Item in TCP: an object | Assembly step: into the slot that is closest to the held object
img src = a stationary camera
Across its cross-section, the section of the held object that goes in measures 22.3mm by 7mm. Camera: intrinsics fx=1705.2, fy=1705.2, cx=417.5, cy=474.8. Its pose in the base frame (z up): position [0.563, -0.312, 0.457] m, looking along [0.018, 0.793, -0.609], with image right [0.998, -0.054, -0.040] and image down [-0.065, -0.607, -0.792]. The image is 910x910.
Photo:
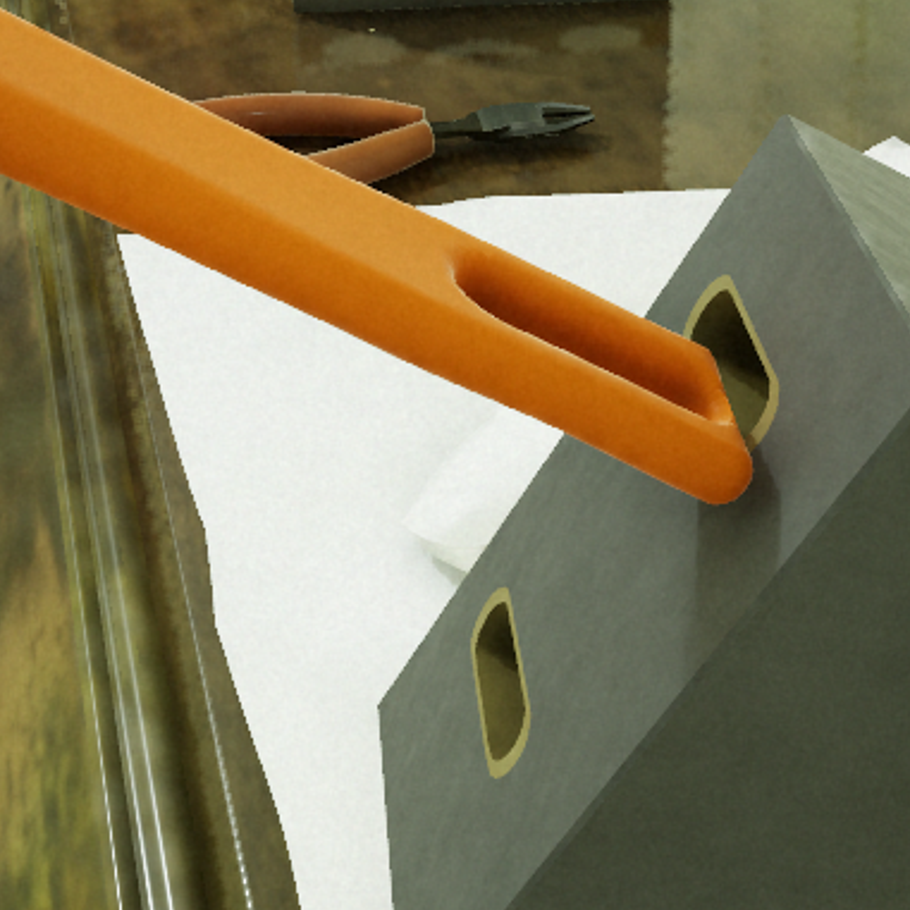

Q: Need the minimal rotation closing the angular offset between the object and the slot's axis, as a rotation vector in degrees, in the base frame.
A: [0, -1, 0]
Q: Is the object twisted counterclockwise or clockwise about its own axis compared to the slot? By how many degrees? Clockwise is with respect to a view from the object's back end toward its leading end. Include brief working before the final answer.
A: Across its leading end, its midline runs from x=708, y=456 to x=743, y=411
Matched to the slot, that would run from x=708, y=456 to x=743, y=410
So it's rolled about 1° clockwise
=> clockwise, 1 deg
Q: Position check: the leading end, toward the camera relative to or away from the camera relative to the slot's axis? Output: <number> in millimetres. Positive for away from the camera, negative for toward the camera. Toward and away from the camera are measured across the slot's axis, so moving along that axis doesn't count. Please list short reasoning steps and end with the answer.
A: Leading end at x=726, y=433, slot at x=727, y=365
Gap along the axis ≈ 1.6 mm
Pushed straight in, it lands at x=739, y=439
Its miss has a component of 42.1 px toward the camera
Scale that way ≈ 4.71 px/mm
Offset = 42.1 / 4.71 = 8.9 mm
=> -8.9
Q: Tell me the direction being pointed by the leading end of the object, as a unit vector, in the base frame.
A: [0.85, 0.00, -0.52]
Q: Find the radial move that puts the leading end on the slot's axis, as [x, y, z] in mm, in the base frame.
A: [0.9, 10.8, 1.4]
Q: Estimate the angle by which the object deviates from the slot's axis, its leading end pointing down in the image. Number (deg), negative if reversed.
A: 1
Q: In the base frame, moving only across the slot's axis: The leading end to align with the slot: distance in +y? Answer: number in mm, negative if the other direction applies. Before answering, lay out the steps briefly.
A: Move down in the image ≈ -6.2 mm, along [-0.46, -0.44, -0.77]
Move away from the camera ≈ 8.9 mm, along [-0.22, 0.90, -0.38]
y: -6.2 × -0.44 + 8.9 × 0.9 = 10.7 mm
=> 10.7
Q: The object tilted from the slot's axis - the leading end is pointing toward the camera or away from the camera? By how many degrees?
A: 0 deg
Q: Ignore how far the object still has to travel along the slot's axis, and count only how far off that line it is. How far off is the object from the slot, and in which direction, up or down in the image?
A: 6.2 mm down
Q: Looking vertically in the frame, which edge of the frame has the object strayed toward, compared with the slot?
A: The bottom edge
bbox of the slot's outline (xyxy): [689, 289, 769, 443]
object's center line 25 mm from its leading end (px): x=505, y=333
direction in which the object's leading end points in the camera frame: [0.87, 0.36, 0.33]
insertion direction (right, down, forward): [0.88, 0.35, 0.32]
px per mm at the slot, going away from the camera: 4.5
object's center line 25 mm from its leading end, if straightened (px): x=503, y=336
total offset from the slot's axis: 10.9 mm
